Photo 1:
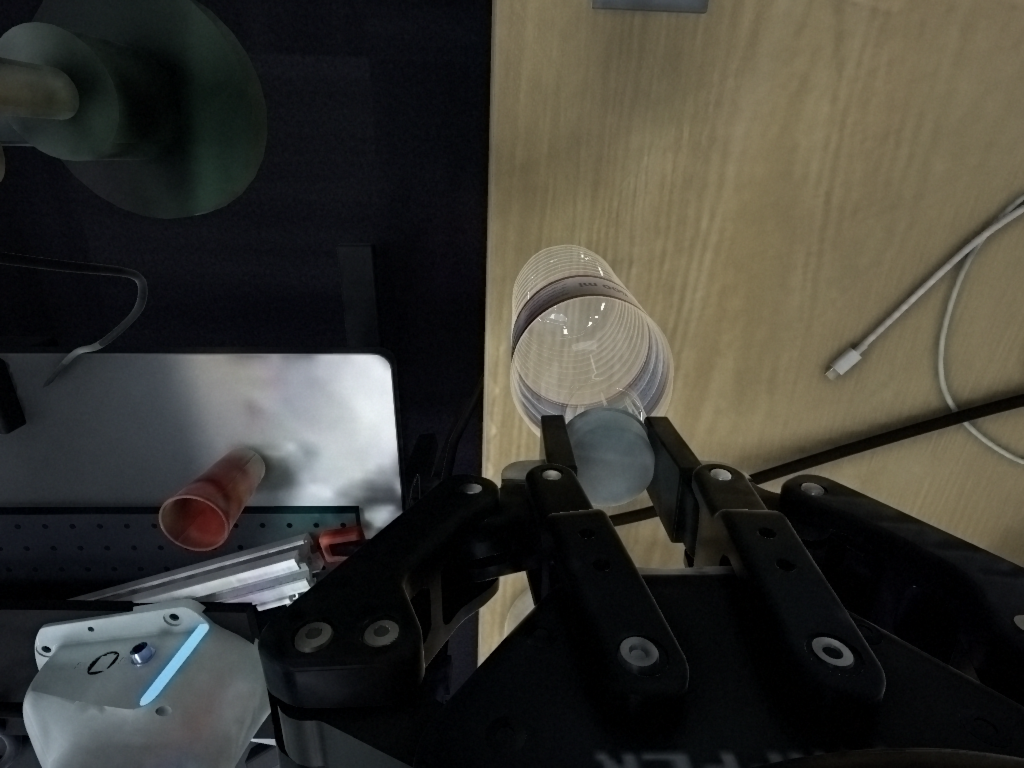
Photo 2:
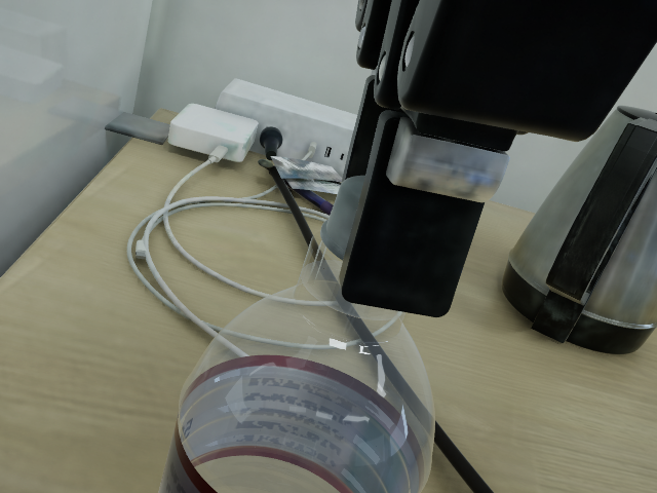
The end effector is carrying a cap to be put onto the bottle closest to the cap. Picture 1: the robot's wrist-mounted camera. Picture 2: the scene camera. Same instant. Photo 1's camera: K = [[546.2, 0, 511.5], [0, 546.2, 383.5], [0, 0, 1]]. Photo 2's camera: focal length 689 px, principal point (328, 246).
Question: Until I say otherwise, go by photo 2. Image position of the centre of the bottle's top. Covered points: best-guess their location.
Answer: (366, 255)
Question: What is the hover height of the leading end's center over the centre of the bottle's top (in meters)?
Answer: 0.003
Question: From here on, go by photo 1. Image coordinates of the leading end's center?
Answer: (603, 448)
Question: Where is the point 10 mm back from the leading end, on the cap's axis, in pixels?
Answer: (608, 465)
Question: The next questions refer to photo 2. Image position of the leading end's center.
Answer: (384, 251)
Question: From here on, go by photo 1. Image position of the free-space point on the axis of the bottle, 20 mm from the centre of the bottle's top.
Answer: (621, 469)
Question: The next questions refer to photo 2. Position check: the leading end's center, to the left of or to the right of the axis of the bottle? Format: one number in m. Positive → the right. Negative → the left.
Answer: +0.004
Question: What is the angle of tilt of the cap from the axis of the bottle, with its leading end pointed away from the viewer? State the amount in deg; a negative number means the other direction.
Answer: -1
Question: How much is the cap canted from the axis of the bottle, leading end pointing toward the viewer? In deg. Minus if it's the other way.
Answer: +1
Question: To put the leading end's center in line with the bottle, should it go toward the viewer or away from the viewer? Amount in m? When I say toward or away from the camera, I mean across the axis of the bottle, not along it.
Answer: 0.002 m away
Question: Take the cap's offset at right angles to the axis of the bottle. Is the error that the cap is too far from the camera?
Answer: No
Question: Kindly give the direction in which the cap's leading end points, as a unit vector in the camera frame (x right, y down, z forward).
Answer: [-0.28, 0.88, 0.39]
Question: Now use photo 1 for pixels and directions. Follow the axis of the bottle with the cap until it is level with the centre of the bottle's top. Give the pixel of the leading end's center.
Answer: (601, 443)
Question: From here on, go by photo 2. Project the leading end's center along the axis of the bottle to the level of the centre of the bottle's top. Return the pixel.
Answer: (380, 263)
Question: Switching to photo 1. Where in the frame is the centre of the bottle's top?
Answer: (610, 435)
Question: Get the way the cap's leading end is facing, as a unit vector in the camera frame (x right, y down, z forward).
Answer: [0.00, -0.39, 0.92]
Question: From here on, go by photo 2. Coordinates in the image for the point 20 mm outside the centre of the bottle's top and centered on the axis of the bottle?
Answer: (394, 172)
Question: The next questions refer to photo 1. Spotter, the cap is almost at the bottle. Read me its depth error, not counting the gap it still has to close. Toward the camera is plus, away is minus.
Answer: -2 mm
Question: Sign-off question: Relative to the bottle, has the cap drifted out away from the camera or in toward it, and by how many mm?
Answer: Out away from the camera, 2 mm
